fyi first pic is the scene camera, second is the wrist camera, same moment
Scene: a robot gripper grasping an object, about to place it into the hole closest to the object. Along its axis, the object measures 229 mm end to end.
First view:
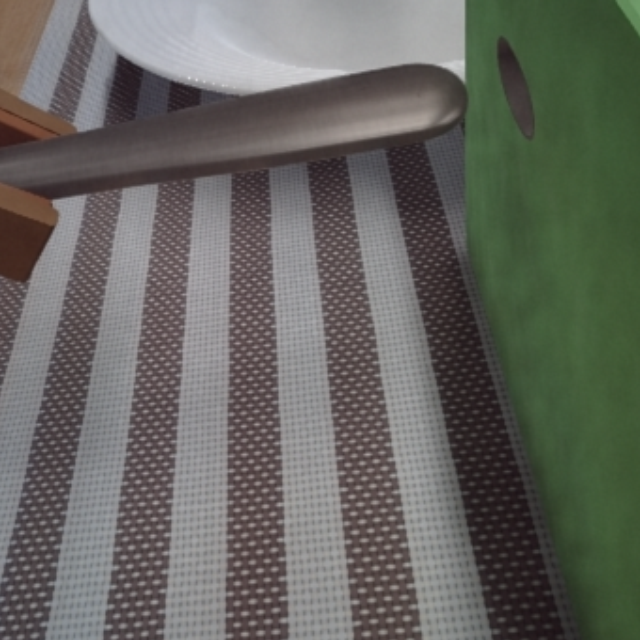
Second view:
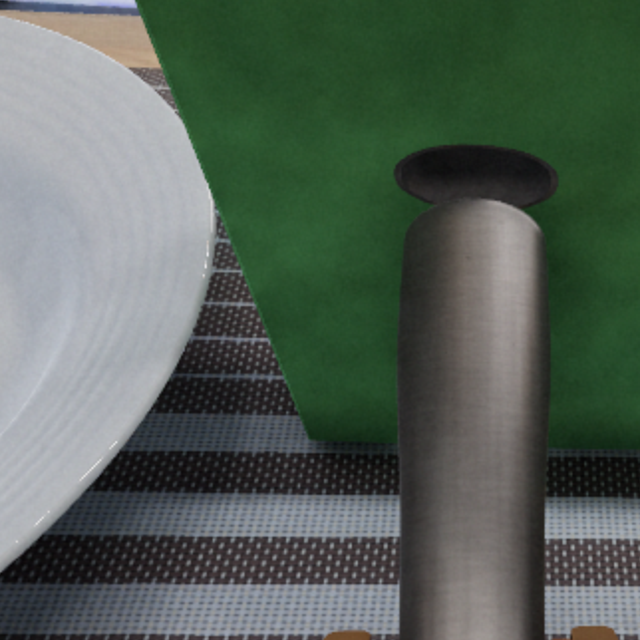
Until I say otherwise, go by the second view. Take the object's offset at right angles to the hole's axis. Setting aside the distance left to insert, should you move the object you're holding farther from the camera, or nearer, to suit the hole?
Farther

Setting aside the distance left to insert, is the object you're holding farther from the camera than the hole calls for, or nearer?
Nearer
